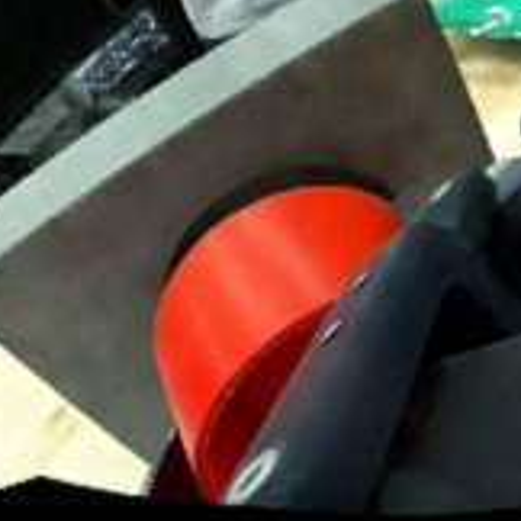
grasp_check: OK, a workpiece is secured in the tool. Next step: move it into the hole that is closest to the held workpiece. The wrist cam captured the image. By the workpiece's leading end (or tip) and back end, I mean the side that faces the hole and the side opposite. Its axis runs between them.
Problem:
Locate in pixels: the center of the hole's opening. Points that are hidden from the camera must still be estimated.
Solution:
(297, 283)
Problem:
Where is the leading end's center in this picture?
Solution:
(292, 308)
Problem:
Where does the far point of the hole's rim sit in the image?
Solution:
(332, 366)
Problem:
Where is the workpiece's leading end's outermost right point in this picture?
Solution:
(415, 243)
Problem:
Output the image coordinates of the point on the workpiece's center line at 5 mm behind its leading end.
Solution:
(301, 323)
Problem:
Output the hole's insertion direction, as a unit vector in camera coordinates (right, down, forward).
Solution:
[-0.30, -0.61, 0.73]
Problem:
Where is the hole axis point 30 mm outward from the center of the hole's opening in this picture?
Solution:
(336, 370)
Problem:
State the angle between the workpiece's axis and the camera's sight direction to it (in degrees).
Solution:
45
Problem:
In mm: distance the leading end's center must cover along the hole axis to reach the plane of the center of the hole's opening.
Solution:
17.2 mm
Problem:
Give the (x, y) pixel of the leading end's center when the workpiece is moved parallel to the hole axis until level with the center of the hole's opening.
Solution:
(272, 261)
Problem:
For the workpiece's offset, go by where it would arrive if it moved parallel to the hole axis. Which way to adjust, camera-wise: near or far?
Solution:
Far.
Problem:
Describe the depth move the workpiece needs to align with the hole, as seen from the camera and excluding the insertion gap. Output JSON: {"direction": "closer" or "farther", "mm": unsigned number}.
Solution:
{"direction": "farther", "mm": 8.9}
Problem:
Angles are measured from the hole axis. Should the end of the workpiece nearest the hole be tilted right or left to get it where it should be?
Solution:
right
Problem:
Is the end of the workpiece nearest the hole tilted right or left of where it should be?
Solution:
left
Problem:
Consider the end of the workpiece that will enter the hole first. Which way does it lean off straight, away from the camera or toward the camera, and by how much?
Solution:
Toward the camera, 3°
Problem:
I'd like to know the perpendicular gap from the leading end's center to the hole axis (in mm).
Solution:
9.4
